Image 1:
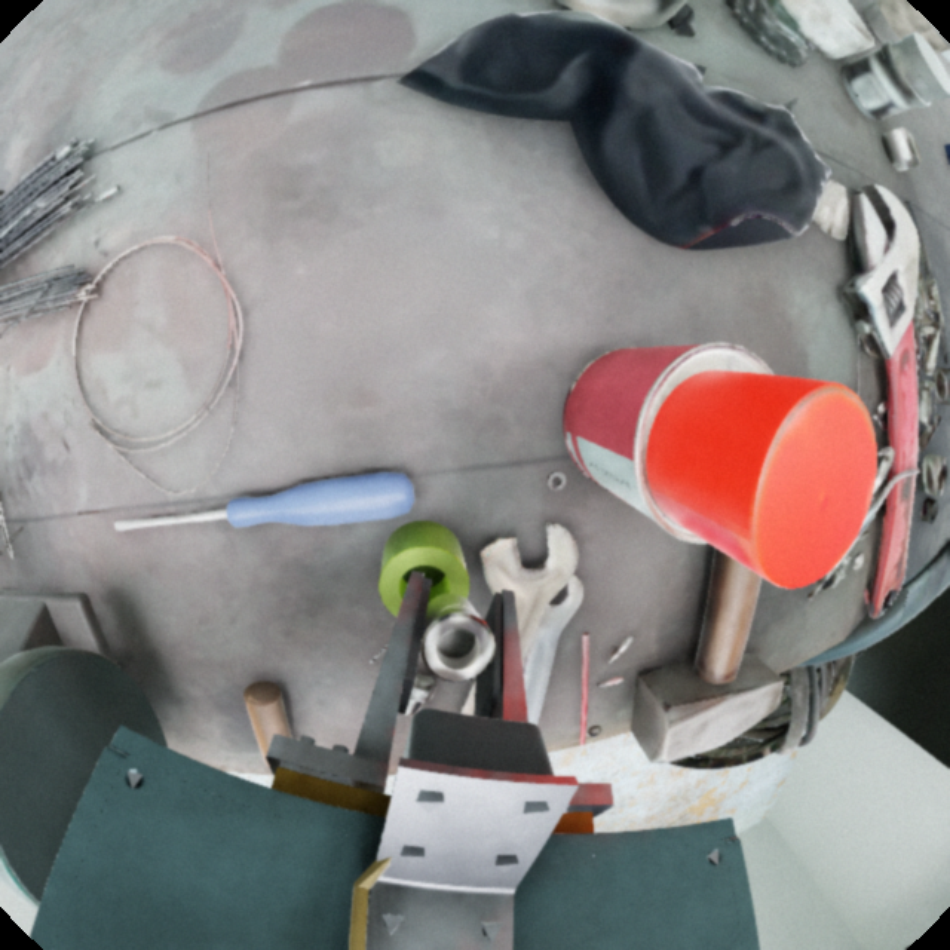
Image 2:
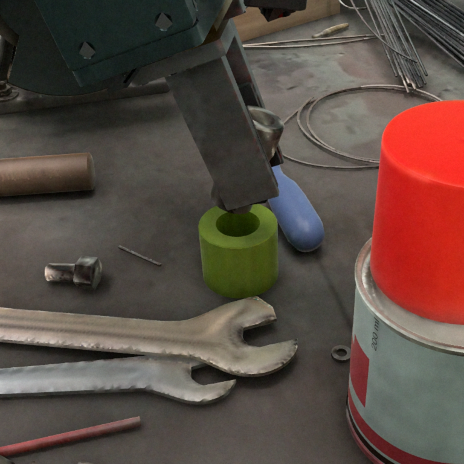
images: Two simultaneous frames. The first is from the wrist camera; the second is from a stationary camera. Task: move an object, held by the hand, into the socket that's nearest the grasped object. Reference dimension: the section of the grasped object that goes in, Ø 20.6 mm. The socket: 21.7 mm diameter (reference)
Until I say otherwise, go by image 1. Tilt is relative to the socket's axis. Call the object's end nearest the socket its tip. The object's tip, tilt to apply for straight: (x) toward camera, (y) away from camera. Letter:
x
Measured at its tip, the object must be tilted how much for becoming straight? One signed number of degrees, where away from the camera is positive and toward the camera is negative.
-21°
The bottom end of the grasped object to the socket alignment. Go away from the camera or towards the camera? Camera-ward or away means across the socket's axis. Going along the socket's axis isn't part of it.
towards
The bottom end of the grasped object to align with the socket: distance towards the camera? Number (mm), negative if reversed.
+4.0
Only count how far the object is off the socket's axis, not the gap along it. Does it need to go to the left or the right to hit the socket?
left
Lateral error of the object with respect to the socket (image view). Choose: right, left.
Right
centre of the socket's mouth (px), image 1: (424, 588)
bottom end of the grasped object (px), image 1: (449, 618)
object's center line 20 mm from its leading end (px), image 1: (453, 630)
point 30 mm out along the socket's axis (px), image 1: (426, 626)
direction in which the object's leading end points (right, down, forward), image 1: [-0.12, 0.12, 0.98]
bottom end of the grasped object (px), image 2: (230, 200)
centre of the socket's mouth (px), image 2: (237, 223)
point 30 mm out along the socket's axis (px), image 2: (234, 171)
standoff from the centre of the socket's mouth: 19.9 mm
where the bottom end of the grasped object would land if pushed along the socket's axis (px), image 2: (232, 235)
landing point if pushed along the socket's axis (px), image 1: (445, 594)
